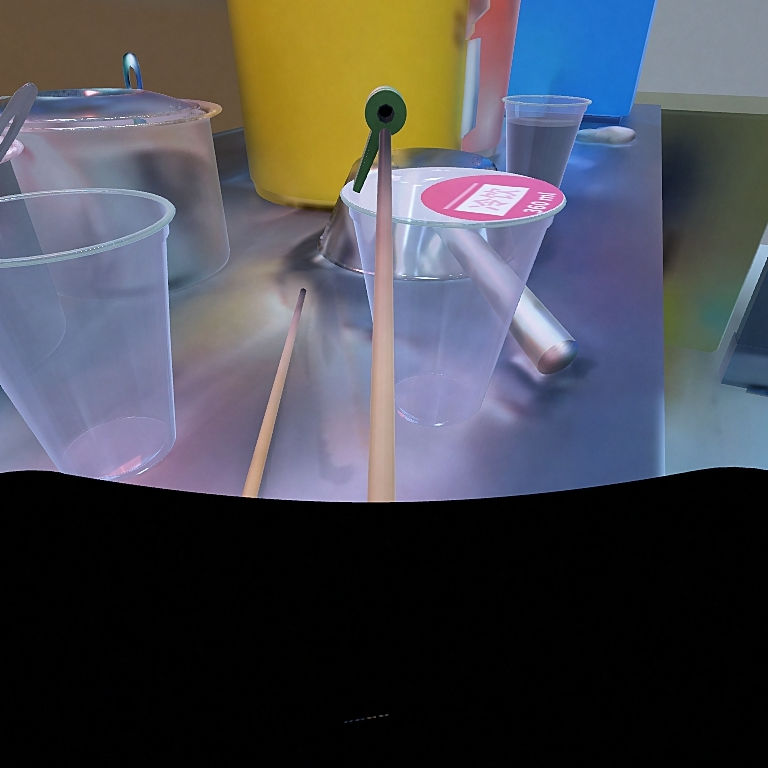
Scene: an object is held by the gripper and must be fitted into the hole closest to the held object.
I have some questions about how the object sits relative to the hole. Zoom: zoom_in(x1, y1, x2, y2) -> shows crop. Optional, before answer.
zoom_in(330, 90, 430, 190)
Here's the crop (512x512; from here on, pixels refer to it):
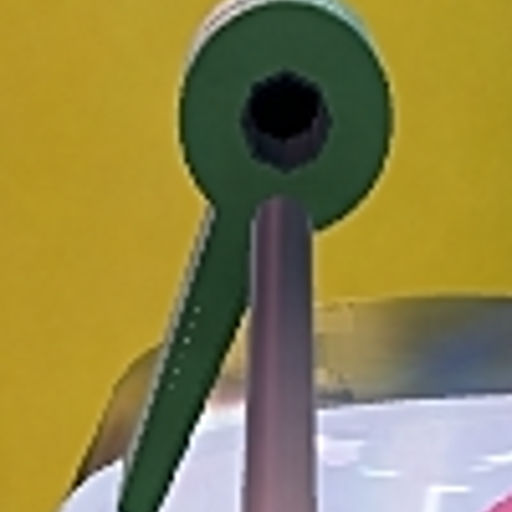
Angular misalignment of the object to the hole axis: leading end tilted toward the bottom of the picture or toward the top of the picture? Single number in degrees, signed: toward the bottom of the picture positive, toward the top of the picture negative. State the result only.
-20
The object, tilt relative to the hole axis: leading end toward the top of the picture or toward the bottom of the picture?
Up
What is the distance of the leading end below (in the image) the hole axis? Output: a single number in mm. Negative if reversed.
5.5
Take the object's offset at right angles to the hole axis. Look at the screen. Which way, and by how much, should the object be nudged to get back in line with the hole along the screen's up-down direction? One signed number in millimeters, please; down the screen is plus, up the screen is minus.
-5.5 mm
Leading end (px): (282, 224)
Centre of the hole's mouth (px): (285, 122)
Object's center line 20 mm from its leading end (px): (280, 367)
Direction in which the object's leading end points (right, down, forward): [0.01, -0.80, 0.60]
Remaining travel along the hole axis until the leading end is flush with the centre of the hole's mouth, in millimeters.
Can't tell exactly from nearly end-on: probably 7 to 33 mm. A side view would help.
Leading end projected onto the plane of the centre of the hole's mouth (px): (280, 197)
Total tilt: 20°
